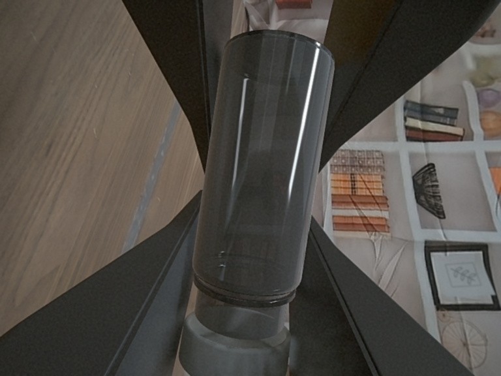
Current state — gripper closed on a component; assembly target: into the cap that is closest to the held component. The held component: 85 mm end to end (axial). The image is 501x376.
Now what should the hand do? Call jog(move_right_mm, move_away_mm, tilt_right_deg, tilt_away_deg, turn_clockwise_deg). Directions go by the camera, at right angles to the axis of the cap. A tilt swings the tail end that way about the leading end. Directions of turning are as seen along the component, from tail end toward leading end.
jog(-0.1, 0.1, 0, 8, 0)
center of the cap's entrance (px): [238, 324]
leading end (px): [239, 313]
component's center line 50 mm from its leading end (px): [262, 165]
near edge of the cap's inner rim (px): [234, 346]
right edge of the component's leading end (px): [284, 320]
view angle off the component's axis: 64 degrees
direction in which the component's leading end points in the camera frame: [-0.15, 0.99, 0.03]
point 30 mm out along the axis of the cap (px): [250, 234]
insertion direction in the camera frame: [-0.14, 0.98, -0.11]
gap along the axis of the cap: 4 mm
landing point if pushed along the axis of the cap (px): [238, 324]
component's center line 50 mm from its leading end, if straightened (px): [260, 167]
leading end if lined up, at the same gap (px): [239, 312]
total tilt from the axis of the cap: 8 degrees
